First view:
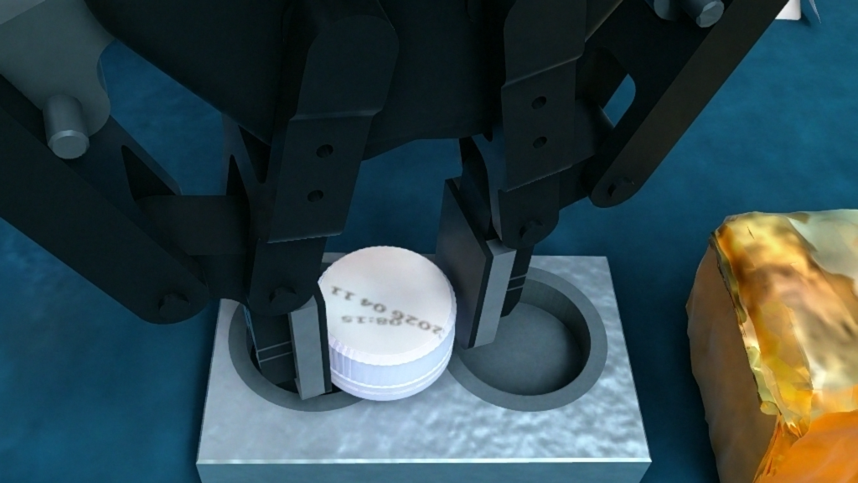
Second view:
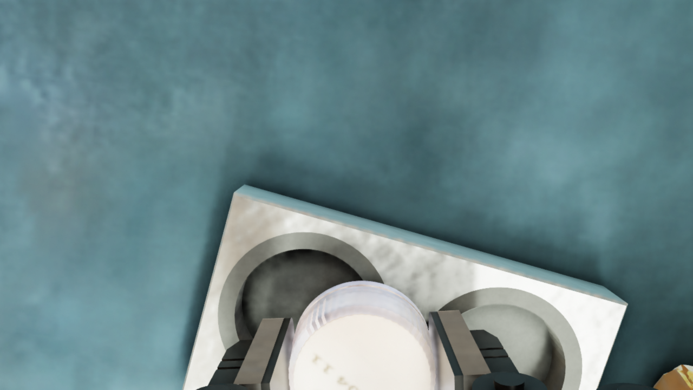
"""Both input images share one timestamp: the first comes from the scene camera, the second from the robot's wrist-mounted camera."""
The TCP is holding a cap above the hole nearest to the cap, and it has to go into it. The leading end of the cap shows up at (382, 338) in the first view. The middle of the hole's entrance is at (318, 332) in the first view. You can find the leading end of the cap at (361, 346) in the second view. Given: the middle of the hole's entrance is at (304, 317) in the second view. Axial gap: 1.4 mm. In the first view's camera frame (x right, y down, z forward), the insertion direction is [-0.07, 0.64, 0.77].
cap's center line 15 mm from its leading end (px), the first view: (384, 301)
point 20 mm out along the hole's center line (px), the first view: (315, 281)
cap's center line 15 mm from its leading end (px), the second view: (362, 373)
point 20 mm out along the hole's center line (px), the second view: (297, 349)
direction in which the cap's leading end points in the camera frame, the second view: [0.01, -0.14, 0.99]
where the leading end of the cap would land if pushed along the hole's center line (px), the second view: (361, 344)
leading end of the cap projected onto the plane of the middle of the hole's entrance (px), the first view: (382, 342)
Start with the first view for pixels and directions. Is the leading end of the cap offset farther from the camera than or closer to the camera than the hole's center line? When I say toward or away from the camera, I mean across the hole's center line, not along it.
closer
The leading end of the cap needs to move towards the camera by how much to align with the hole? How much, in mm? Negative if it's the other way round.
-3.2
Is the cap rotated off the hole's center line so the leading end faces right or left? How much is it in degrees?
0°
